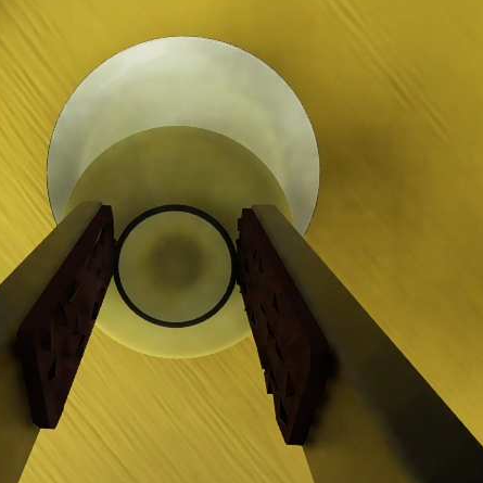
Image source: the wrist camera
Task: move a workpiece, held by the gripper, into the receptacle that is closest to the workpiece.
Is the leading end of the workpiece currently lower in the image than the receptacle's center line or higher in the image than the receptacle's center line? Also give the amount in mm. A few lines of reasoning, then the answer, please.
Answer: Bottom at (175, 244), receptacle at (181, 172)
Gap along the axis ≈ 2.4 mm
Pushed straight in, it lands at (175, 243)
Its miss has a component of 70.6 px toward the bottom of the picture
Scale that way ≈ 3.04 px/mm
Offset = 70.6 / 3.04 = 23.2 mm
=> lower, 23.2 mm
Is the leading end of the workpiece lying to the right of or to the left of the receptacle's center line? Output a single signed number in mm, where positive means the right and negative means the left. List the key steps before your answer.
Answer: Bottom at (175, 244), receptacle at (181, 172)
Gap along the axis ≈ 2.4 mm
Pushed straight in, it lands at (175, 243)
Its miss has a component of 5.6 px to the left
Scale that way ≈ 3.04 px/mm
Offset = 5.6 / 3.04 = 1.8 mm
=> -1.8
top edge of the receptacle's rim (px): (181, 40)
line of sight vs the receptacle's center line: 8 degrees
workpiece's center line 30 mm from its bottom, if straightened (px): (176, 258)
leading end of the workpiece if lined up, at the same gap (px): (181, 172)
